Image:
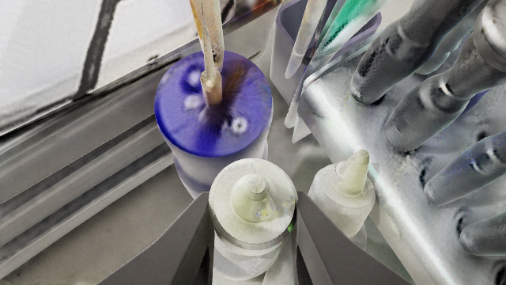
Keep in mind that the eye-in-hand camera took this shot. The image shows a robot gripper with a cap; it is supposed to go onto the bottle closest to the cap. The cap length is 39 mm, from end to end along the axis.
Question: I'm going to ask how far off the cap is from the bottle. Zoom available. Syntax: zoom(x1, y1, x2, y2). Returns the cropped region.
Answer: zoom(200, 135, 350, 285)
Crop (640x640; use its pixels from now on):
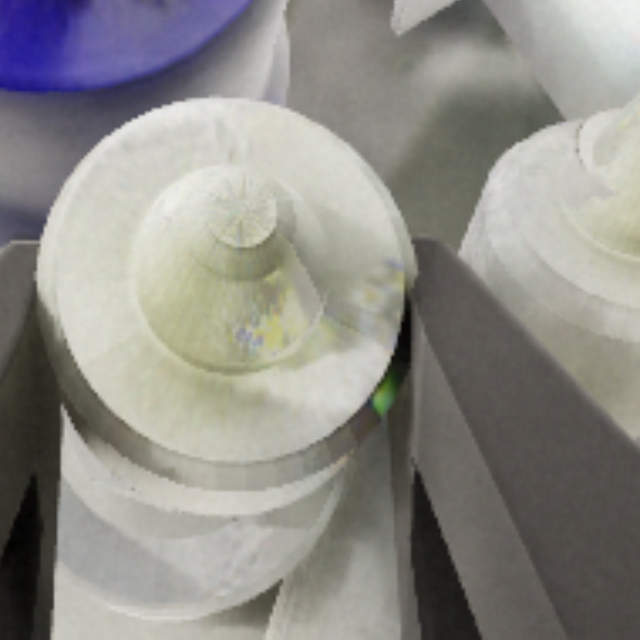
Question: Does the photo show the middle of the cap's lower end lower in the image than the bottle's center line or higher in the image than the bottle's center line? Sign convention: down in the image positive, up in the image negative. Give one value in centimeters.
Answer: -0.05
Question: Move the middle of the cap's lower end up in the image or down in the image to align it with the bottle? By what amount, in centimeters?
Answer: down, 0.05 cm
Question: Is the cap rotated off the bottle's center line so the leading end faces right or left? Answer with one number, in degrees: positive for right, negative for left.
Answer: -1
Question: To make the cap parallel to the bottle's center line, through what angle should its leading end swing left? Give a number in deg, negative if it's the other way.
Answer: -1
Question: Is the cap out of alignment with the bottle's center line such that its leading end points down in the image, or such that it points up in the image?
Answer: down
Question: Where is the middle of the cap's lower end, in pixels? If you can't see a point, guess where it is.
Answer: (217, 346)
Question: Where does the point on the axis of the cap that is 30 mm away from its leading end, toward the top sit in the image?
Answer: (223, 243)
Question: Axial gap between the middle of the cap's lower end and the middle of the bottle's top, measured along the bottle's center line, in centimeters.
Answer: Can't tell exactly from nearly end-on: about 2.10 to 3.60 cm. A side view would settle it.
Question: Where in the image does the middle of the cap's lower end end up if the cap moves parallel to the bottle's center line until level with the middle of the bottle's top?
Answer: (218, 382)
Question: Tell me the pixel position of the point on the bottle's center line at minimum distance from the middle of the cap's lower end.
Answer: (152, 353)
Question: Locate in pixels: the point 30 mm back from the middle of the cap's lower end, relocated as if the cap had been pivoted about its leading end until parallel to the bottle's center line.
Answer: (215, 275)
